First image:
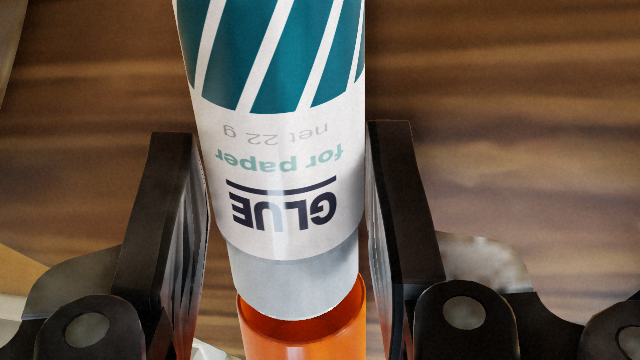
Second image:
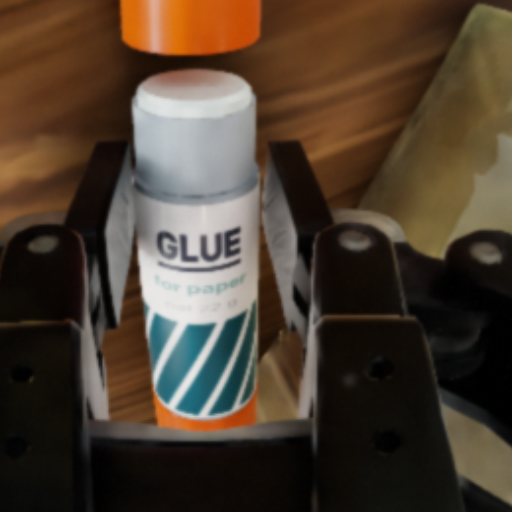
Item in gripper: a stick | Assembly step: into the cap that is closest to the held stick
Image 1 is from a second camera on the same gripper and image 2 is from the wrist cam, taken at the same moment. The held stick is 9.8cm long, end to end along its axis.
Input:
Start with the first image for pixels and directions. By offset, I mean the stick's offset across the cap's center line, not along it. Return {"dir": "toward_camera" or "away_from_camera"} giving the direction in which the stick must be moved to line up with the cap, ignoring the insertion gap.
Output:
{"dir": "away_from_camera"}

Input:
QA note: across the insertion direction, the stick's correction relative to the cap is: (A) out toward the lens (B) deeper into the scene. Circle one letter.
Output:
B

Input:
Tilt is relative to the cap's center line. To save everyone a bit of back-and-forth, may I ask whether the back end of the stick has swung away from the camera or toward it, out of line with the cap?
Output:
Toward
